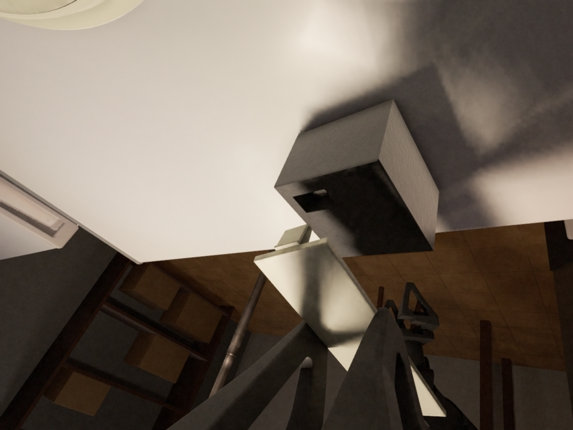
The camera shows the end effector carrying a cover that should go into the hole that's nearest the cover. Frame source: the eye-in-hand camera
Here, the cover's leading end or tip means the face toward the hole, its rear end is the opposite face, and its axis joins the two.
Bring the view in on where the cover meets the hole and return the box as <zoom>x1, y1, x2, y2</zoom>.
<zoom>220, 160, 360, 300</zoom>
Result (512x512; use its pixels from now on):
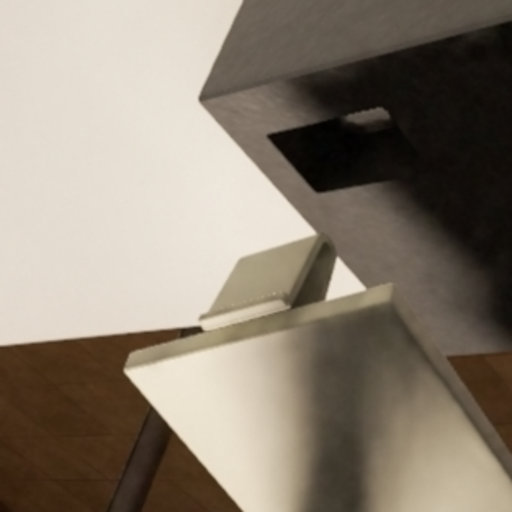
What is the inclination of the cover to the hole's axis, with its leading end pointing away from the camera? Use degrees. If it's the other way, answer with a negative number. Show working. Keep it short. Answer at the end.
If it were straight, the cover would be seen about 58° from end-on
It's seen about 45° from end-on
Its rear end leans 58 - 45 = 13° nearer to the camera, so its leading end points further from the camera
Answer: +13
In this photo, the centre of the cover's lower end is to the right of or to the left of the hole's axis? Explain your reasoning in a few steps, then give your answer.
Leading end at (290, 250), hole at (347, 153)
Gap along the axis ≈ 13.5 mm
Pushed straight in, it lands at (329, 144)
Its miss has a component of 20.0 px to the left
Scale that way ≈ 9.9 px/mm
Offset = 20.0 / 9.9 = 2.0 mm
Answer: left
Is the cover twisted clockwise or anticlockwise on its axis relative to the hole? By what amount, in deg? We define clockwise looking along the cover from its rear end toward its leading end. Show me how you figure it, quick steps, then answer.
Across its leading end, its midline runs from (280, 237) to (299, 263)
Matched to the hole, that would run from (280, 237) to (299, 263)
So it's rolled about 0°
Answer: 0 deg
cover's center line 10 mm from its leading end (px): (263, 324)
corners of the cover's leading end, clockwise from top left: (240, 249), (322, 224), (341, 251), (259, 275)
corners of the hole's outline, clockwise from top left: (264, 134), (383, 107), (434, 172), (316, 194)
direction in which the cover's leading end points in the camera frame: [0.27, -0.63, 0.73]
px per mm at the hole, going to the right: 9.9
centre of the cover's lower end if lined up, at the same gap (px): (309, 260)
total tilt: 14 deg
